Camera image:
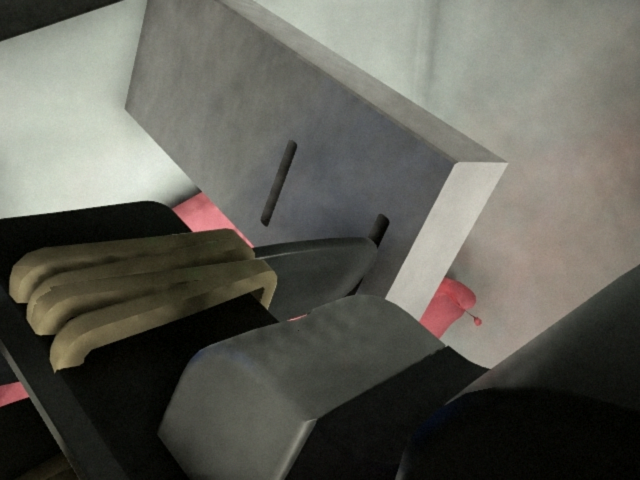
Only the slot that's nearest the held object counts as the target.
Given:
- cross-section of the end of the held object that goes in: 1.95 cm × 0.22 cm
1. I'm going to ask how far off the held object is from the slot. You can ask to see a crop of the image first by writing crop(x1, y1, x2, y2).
crop(280, 170, 480, 370)
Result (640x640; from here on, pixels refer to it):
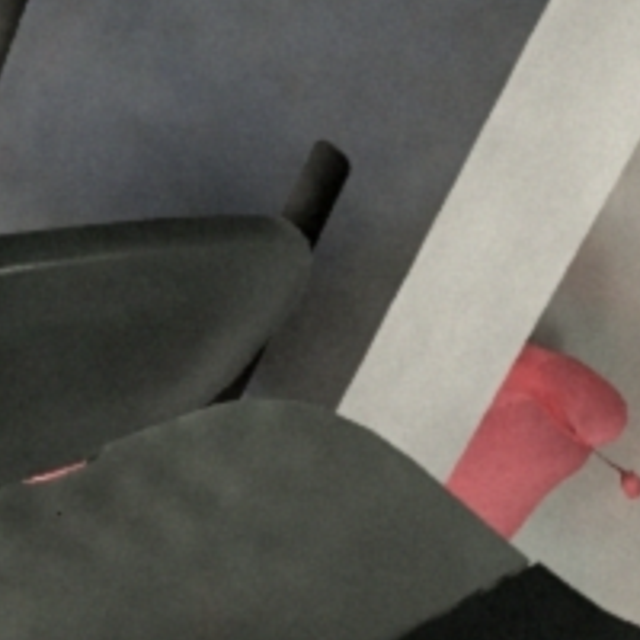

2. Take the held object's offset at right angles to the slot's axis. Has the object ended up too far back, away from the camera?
No

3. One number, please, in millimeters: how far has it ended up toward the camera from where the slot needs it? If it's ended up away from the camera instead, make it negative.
+0.7 mm

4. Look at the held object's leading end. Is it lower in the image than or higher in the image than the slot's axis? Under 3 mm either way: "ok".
ok

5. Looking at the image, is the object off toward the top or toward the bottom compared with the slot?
It's off toward the bottom of the image.

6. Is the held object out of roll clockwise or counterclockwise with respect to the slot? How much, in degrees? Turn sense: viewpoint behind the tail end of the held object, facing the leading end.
Clockwise, 12 degrees

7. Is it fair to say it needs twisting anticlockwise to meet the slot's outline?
Yes
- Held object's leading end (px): (263, 323)
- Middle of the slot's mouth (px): (266, 295)
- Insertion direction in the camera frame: [0.72, -0.09, 0.69]
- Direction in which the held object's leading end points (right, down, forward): [0.70, -0.09, 0.70]
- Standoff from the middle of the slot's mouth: 1.4 mm
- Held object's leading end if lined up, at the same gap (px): (250, 298)
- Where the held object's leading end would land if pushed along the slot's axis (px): (279, 320)
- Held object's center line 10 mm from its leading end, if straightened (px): (137, 346)
